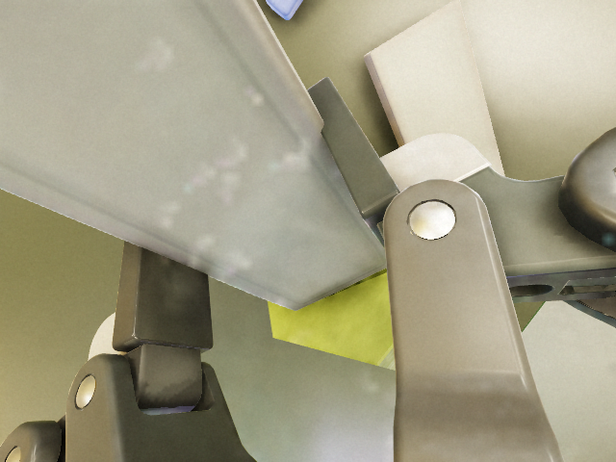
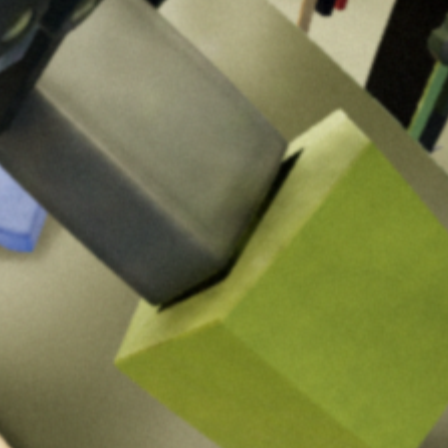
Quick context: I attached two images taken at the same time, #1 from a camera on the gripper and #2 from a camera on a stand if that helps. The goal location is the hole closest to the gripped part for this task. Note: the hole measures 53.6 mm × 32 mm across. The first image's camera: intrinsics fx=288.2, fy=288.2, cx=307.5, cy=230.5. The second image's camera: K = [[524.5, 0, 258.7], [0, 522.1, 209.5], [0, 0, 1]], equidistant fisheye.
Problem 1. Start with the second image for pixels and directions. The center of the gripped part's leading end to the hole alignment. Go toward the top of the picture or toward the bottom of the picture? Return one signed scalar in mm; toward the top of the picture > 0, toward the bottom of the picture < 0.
0

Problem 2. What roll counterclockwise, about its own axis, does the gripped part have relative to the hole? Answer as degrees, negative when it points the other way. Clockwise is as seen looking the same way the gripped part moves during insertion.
3

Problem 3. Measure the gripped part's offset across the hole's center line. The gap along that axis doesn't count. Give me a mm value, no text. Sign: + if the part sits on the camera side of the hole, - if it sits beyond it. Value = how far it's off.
3

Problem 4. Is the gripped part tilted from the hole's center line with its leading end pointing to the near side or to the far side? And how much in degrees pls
Far side, 1°

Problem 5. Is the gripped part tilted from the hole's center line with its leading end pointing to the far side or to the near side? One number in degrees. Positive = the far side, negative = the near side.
1

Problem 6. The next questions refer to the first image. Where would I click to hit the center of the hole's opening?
(340, 255)

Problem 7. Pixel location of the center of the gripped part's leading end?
(334, 259)

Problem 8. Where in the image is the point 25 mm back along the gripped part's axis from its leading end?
(309, 236)

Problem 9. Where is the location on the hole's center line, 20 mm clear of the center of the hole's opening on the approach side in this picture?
(322, 236)

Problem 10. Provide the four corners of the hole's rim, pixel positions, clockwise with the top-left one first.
(283, 249), (382, 202), (412, 262), (296, 309)

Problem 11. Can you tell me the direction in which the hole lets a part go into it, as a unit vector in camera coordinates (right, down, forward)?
[0.44, 0.43, 0.79]

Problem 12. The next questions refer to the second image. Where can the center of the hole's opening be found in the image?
(233, 226)

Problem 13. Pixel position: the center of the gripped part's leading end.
(228, 224)

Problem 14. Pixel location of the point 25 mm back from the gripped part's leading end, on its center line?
(156, 156)

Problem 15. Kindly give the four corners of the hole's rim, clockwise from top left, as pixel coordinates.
(237, 192), (306, 144), (226, 279), (153, 316)

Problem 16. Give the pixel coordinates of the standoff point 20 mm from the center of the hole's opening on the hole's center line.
(178, 173)

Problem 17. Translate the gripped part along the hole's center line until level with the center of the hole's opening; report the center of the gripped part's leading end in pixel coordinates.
(234, 229)

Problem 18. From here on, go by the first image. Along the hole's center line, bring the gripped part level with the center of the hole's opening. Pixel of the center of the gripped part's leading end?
(336, 261)
